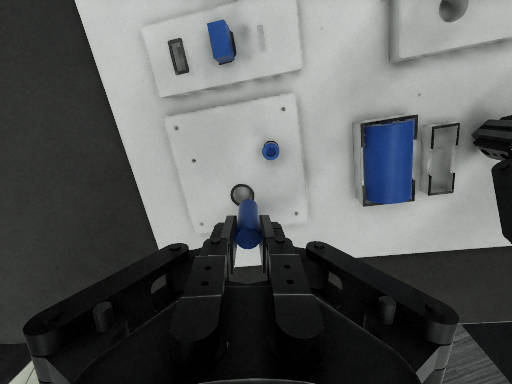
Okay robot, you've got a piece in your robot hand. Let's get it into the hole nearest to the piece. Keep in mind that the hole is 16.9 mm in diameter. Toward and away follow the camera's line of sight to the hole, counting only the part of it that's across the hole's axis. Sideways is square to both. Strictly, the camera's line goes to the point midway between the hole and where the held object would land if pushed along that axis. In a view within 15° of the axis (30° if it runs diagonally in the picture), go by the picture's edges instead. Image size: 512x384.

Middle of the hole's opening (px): (242,195)
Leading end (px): (248,207)
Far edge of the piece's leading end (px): (244,215)
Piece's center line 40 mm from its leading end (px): (247,230)
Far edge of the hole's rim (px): (239,203)
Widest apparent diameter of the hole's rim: 19 px
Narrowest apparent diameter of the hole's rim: 18 px
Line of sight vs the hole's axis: 22 degrees
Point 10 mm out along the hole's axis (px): (240,199)
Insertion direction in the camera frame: [0.11, -0.32, 0.94]
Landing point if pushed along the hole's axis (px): (250,201)
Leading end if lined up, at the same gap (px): (239,201)
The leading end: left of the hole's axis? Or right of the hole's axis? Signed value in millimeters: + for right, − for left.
8.7
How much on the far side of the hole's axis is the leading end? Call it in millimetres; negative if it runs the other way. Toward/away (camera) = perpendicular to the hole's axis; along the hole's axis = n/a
1.9
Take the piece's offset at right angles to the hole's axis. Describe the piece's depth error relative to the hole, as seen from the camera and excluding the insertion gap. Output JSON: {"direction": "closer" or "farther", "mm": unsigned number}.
{"direction": "farther", "mm": 1.9}
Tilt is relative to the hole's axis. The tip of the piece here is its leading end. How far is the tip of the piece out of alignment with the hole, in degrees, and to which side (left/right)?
7 degrees, left
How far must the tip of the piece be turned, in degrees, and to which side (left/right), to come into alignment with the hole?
7 degrees, right
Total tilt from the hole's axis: 8 degrees
